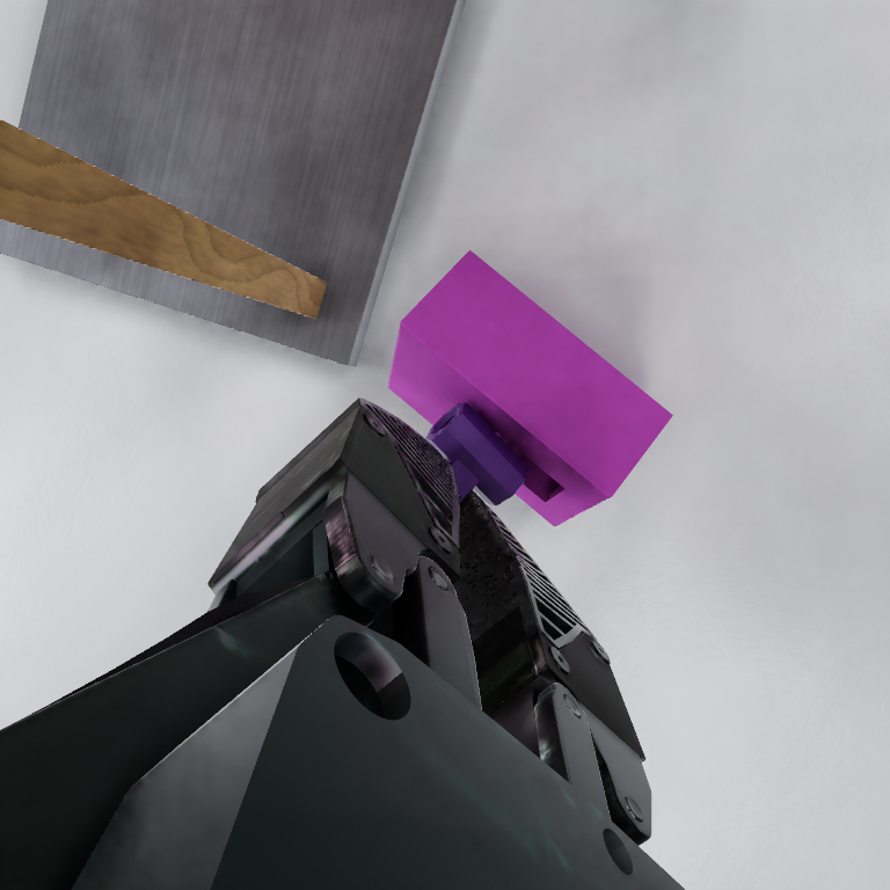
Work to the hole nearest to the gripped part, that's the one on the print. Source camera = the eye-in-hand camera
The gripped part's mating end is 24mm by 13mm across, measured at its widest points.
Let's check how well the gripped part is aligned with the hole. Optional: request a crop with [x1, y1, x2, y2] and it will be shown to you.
[370, 260, 640, 530]
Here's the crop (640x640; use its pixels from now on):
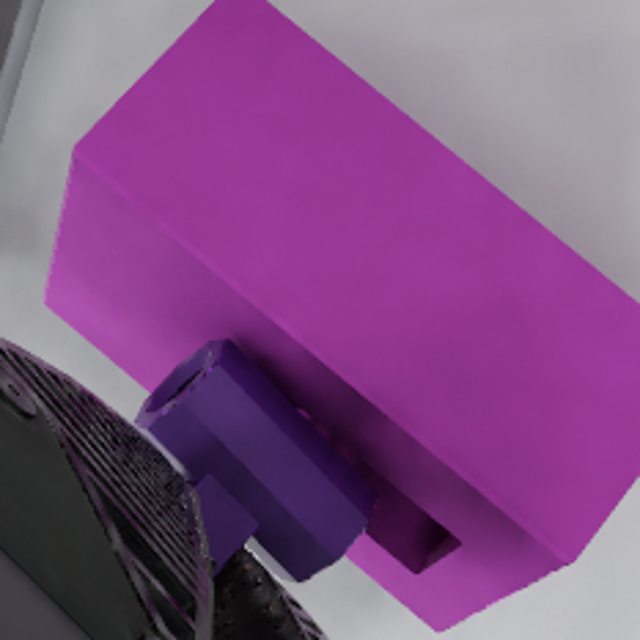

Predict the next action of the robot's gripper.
Swing the gripped part's tail end 2.0° right and 5.5° closer to the camera, pivoting on its leading end. Twist it 17.5° counterclockwise, as seen from its tail end. Shift the gripped part 7.7 mm right and 7.8 mm farther from the camera. Then push it straight in.

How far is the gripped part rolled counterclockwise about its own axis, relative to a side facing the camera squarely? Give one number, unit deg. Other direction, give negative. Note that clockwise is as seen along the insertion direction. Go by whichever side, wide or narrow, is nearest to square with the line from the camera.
-15.9
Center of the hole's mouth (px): (338, 476)
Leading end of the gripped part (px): (295, 417)
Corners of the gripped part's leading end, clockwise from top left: (206, 339), (232, 335), (386, 496), (353, 493)
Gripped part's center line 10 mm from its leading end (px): (234, 485)
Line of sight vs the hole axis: 70.0°

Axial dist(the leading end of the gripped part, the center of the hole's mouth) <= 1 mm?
Yes
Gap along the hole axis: 0.8 mm
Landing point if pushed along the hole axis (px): (300, 412)
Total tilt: 5.8°
